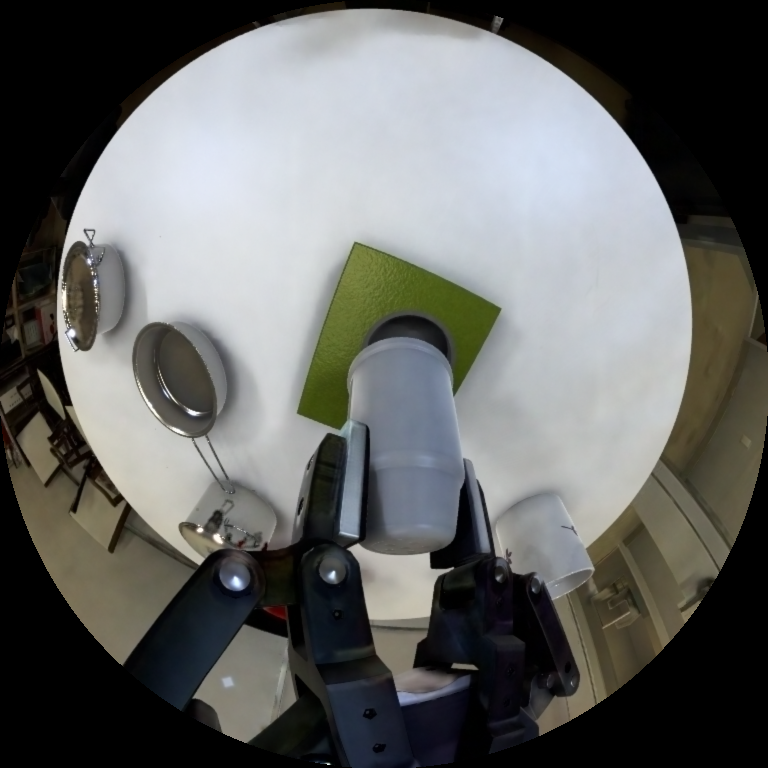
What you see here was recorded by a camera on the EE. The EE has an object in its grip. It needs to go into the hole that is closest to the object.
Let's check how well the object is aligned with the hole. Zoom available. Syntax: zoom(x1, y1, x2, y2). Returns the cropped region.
zoom(180, 260, 570, 650)
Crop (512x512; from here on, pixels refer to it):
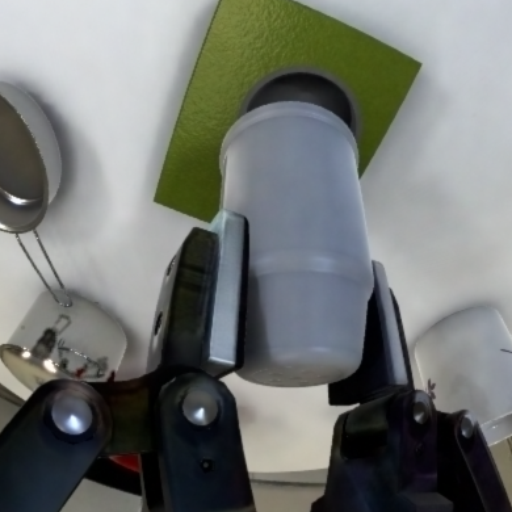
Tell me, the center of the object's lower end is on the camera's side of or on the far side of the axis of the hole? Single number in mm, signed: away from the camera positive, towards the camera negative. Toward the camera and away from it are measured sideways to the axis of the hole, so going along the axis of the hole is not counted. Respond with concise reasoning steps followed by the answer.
Leading end at (288, 157), hole at (300, 128)
Gap along the axis ≈ 30.3 mm
Pushed straight in, it lands at (287, 127)
Its miss has a component of 1.4 px towards the camera
Scale that way ≈ 2.26 px/mm
Offset = 1.4 / 2.26 = 0.6 mm
=> -0.6
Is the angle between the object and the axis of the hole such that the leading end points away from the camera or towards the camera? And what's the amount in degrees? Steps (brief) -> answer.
If it were straight, the object would be seen about 24° from end-on
It's seen about 41° from end-on
Its tail end leans 41 - 24 = 17° away from the camera, so its leading end points towards the camera
=> 17° towards
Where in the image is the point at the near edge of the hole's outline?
(295, 72)
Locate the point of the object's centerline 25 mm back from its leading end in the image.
(291, 215)
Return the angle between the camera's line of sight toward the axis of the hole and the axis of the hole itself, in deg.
20
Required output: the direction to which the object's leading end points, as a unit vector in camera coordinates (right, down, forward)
[0.01, -0.66, 0.75]
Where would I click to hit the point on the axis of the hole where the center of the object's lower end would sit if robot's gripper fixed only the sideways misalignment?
(304, 158)
